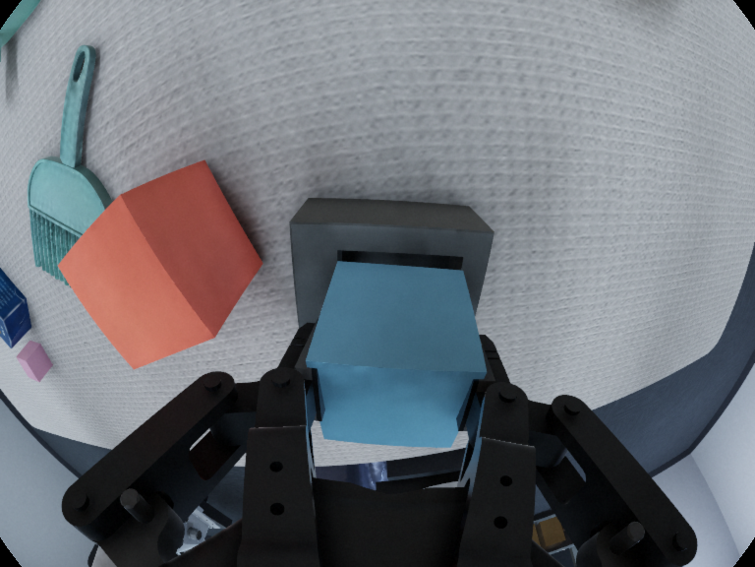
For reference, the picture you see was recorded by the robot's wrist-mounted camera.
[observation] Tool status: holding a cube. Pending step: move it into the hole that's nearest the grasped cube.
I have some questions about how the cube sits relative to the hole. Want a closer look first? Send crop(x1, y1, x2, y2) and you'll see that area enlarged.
crop(270, 200, 530, 460)
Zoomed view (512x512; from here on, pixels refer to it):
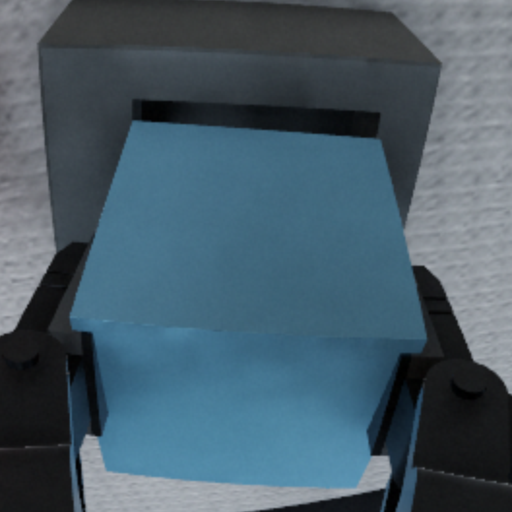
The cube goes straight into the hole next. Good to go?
Not yet. Swing the cube's tail end 6° to the right and 6° toward the viewer, pivoting on its leading end. Then slide it straight in.
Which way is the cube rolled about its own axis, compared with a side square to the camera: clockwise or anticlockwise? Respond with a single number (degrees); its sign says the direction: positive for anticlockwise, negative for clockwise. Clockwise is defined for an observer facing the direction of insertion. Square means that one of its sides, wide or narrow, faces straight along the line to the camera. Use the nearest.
-2
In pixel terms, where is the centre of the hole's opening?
(249, 211)
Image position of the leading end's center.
(249, 224)
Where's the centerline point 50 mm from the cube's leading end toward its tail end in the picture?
(238, 422)
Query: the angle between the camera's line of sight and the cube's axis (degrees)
42°
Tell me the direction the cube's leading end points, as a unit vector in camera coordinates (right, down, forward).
[0.08, -0.59, 0.81]
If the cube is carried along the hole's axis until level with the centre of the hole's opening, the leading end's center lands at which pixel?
(247, 208)
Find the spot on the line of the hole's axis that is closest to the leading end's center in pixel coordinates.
(250, 227)
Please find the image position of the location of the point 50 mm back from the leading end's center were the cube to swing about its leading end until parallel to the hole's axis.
(266, 403)
